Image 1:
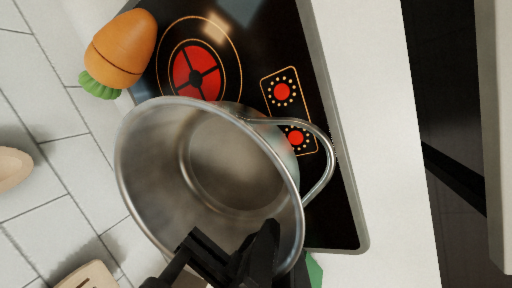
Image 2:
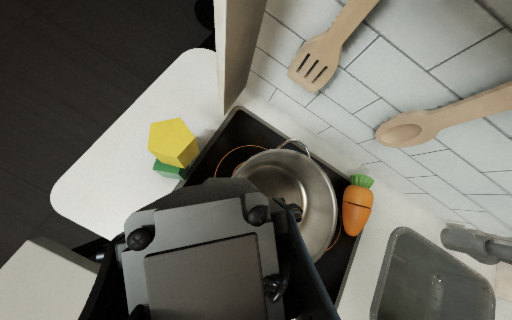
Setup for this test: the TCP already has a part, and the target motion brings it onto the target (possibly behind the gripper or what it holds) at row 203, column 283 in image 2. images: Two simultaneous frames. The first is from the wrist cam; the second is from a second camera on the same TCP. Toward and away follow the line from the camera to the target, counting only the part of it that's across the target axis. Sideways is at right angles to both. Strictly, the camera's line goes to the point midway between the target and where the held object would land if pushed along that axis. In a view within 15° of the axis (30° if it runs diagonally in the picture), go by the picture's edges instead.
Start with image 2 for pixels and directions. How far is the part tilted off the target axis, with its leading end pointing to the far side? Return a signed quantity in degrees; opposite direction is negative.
1
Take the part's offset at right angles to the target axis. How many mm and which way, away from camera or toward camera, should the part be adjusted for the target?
27.1 mm away from the camera.
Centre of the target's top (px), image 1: (223, 136)
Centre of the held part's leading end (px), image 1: (233, 167)
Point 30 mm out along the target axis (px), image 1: (203, 148)
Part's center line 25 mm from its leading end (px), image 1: (217, 182)
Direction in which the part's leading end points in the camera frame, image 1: [0.32, -0.32, 0.89]
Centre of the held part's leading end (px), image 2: (269, 202)
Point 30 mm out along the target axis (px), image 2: (292, 205)
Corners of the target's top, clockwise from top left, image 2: (239, 107), (370, 195), (332, 311), (161, 215)
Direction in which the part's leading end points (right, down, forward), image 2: [-0.20, 0.15, 0.97]
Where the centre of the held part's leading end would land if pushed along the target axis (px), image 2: (265, 201)
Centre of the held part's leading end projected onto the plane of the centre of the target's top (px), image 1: (242, 158)
